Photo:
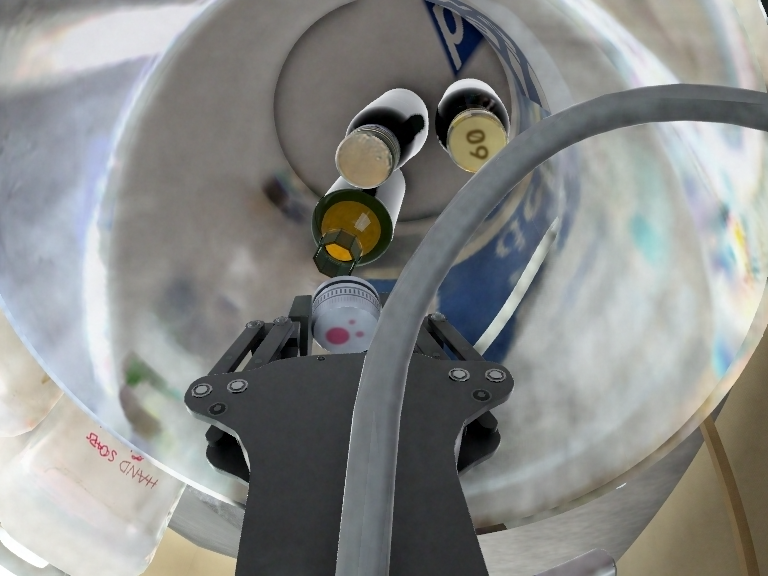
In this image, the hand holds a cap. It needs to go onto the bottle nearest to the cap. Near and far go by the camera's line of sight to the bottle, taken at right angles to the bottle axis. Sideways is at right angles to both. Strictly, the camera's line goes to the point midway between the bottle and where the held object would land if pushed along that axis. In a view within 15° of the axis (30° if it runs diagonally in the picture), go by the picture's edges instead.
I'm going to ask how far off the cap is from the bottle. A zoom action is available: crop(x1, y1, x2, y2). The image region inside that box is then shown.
crop(290, 210, 450, 370)
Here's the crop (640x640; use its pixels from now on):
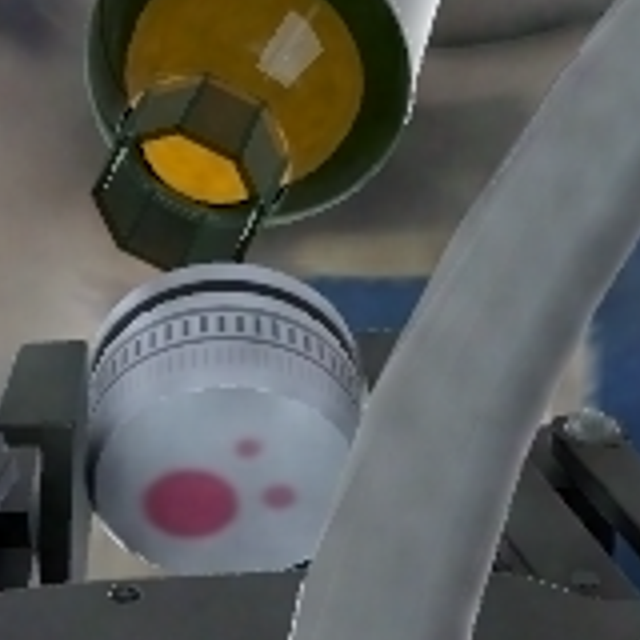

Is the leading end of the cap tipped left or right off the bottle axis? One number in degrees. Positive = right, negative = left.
-14

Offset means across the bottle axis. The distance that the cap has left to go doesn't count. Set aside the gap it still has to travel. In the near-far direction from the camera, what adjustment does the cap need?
Move it farther from the camera.

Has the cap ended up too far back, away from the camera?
No

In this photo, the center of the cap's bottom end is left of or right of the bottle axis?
right

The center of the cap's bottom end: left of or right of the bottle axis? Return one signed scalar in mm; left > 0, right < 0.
-13

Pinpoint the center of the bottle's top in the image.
(178, 205)

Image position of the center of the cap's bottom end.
(223, 372)

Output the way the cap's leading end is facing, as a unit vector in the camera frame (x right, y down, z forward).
[-0.09, -0.60, 0.79]

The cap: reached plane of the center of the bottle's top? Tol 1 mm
no

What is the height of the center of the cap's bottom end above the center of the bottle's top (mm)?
35 mm

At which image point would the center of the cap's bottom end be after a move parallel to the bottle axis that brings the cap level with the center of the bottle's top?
(291, 205)

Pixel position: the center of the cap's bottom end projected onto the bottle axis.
(94, 367)

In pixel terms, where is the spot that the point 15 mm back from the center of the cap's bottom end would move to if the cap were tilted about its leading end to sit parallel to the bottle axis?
(187, 461)
